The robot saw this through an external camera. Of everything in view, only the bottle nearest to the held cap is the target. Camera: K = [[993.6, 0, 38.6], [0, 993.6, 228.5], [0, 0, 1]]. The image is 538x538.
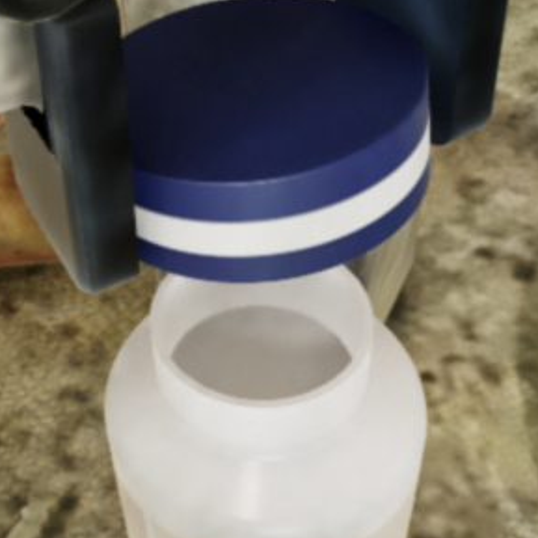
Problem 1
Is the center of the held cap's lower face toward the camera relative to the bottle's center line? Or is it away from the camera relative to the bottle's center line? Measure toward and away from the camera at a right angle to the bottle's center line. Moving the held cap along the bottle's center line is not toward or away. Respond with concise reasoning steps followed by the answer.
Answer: Bottom at [252, 171], bottle at [258, 315]
Gap along the axis ≈ 31.0 mm
Pushed straight on, it lands at [255, 330]
Its miss has a component of 14.4 px toward the camera
Scale that way ≈ 5.45 px/mm
Offset = 14.4 / 5.45 = 2.6 mm
=> Toward

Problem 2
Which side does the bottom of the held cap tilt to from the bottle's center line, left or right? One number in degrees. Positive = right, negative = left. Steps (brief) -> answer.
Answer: Bottom at [252, 171]
10 mm back along its center line: [246, 102]
If it were straight, that would be at [251, 106]
The difference has a component of 5.1 px left
At about 8.93 px/mm, that's 5.1 / 8.93 = 0.6 mm
Its rear end leans asin(0.6 / 10) = 3° that way, so its bottom points right
=> 3

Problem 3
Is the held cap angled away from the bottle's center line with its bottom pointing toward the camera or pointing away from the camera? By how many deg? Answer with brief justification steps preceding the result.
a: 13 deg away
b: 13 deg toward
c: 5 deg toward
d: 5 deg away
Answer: Bottom at [252, 171]
10 mm back along its center line: [246, 102]
If it were straight, that would be at [251, 106]
The difference has a component of 5.2 px away from the camera
At about 5.54 px/mm, that's 5.2 / 5.54 = 0.9 mm
Its rear end leans asin(0.9 / 10) = 5° that way, so its bottom points toward the camera
=> c

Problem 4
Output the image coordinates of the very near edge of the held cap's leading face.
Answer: [253, 286]

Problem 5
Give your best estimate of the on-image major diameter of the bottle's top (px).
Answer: 224 px

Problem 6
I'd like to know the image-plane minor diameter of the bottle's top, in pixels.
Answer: 169 px

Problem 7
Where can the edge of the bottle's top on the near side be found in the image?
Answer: [260, 409]
